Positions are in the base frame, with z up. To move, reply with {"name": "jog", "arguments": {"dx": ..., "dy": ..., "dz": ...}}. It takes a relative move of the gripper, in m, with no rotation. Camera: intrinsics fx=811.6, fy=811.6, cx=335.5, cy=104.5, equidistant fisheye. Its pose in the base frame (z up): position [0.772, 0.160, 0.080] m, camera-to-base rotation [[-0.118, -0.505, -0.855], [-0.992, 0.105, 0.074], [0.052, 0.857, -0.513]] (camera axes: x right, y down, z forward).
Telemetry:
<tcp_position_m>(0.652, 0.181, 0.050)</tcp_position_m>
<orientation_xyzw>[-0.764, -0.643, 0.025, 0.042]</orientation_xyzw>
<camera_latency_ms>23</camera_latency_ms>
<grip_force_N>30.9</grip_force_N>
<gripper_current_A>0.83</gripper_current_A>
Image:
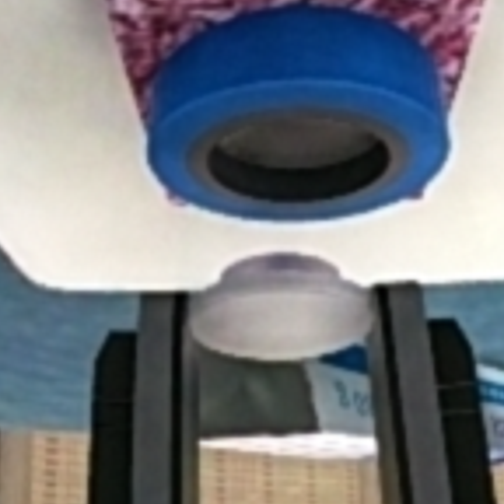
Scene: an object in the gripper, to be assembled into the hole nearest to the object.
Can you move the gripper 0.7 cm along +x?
{"name": "jog", "arguments": {"dx": 0.007, "dy": 0.000, "dz": 0.000}}

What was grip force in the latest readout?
30.9 N
